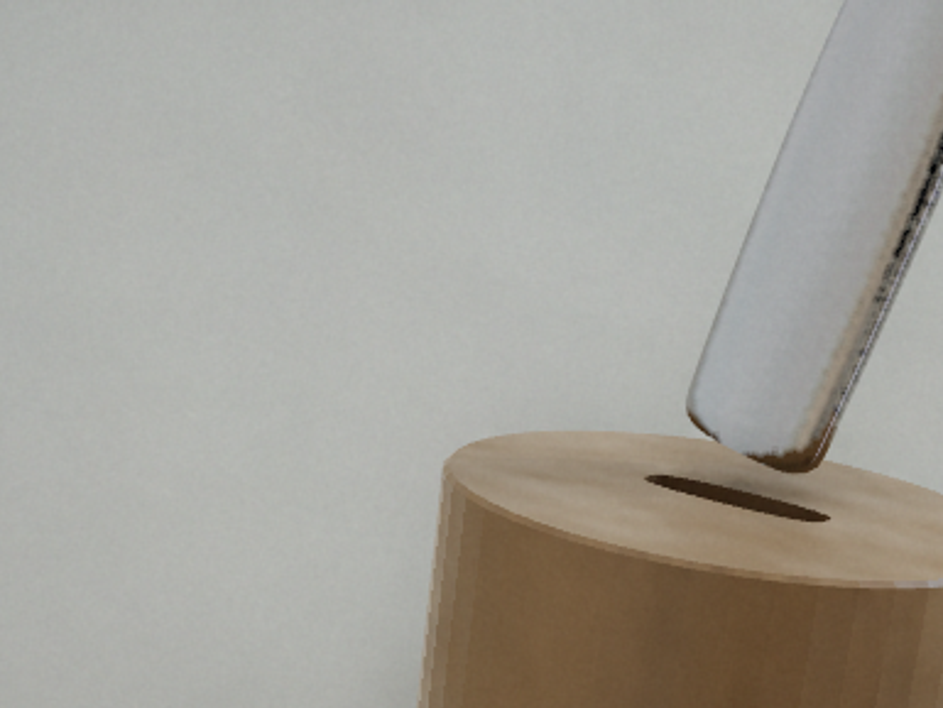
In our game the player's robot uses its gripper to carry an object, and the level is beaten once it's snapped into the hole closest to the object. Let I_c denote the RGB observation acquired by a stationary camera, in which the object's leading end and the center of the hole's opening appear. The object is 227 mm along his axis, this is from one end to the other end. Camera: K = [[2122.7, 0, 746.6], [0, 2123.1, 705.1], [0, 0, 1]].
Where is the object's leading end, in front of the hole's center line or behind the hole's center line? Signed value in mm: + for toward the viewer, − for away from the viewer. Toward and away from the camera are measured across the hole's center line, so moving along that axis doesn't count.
-9.6

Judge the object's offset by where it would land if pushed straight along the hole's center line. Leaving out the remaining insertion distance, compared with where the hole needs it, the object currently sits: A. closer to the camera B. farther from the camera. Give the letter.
B

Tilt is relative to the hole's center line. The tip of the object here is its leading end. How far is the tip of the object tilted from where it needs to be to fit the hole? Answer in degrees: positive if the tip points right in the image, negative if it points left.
-13°

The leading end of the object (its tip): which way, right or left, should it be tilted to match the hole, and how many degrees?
Right, 13°
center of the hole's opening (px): (736, 498)
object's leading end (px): (744, 451)
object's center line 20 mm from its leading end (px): (810, 288)
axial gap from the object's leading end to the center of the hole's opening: 3.5 mm
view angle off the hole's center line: 78°
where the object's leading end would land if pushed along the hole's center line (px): (739, 480)
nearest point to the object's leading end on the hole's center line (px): (740, 467)
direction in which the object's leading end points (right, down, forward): [-0.37, 0.88, 0.29]
